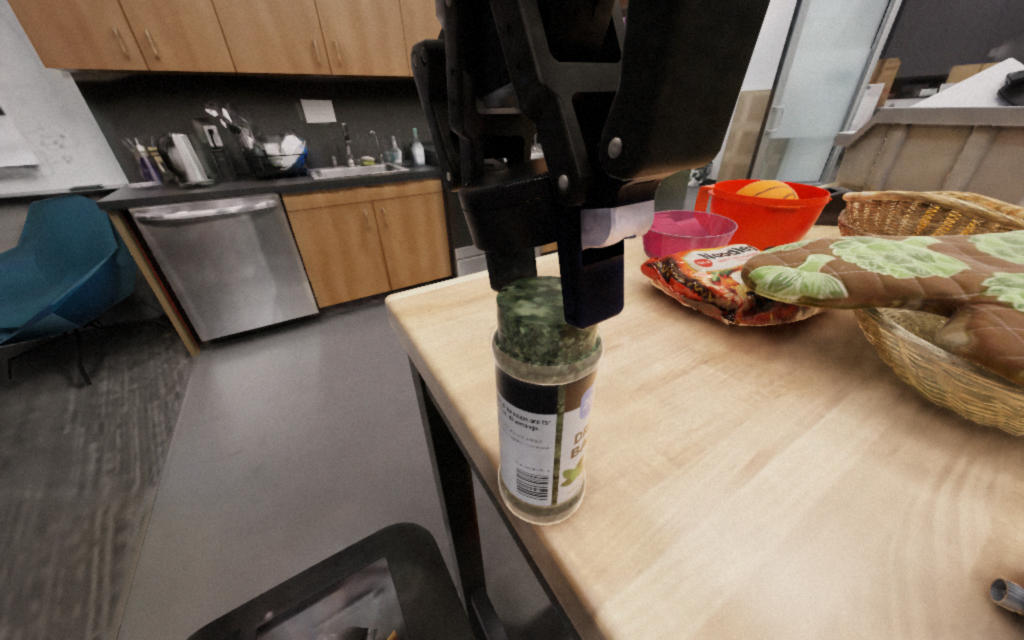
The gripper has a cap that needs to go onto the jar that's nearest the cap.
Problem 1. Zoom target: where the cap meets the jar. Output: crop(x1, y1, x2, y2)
crop(420, 130, 640, 350)
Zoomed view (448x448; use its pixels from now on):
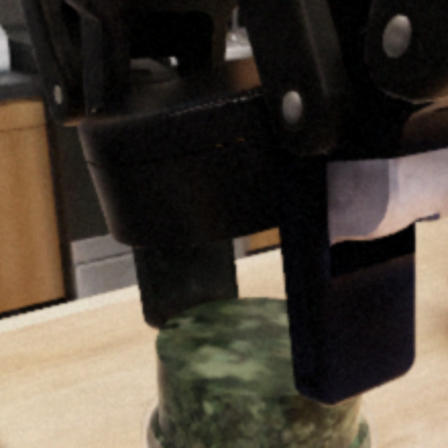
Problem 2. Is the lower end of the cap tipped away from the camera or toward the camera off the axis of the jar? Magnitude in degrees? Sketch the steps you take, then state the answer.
Lower end at [243, 194]
10 mm back along its center line: [230, 138]
If it were straight, that would be at [244, 136]
The difference has a component of 0.3 px away from the camera
At about 1.3 px/mm, that's 0.3 / 1.3 = 0.2 mm
Its tail end leans asin(0.2 / 10) = 1° that way, so its lower end points toward the camera
Answer: Toward, 1 deg
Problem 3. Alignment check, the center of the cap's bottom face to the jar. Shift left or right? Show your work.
Lower end at [243, 194], jar at [260, 340]
Gap along the axis ≈ 28.1 mm
Pushed straight on, it lands at [240, 334]
Its miss has a component of 19.7 px left
Scale that way ≈ 5.08 px/mm
Offset = 19.7 / 5.08 = 3.9 mm
Answer: Right
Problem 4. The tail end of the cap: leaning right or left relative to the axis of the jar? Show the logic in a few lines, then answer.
Lower end at [243, 194]
10 mm back along its center line: [230, 138]
If it were straight, that would be at [244, 136]
The difference has a component of 14.1 px left
At about 5.82 px/mm, that's 14.1 / 5.82 = 2.4 mm
Its tail end leans asin(2.4 / 10) = 14° that way, so its lower end points right
Answer: Left
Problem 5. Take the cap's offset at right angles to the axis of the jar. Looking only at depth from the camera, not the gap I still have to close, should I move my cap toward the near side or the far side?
Toward the near side.
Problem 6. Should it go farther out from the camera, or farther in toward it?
Farther in toward the camera, 2.4 mm.
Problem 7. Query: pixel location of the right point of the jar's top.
[368, 343]
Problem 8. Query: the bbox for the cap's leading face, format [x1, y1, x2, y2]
[111, 149, 386, 249]
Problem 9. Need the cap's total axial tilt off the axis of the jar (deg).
14 deg
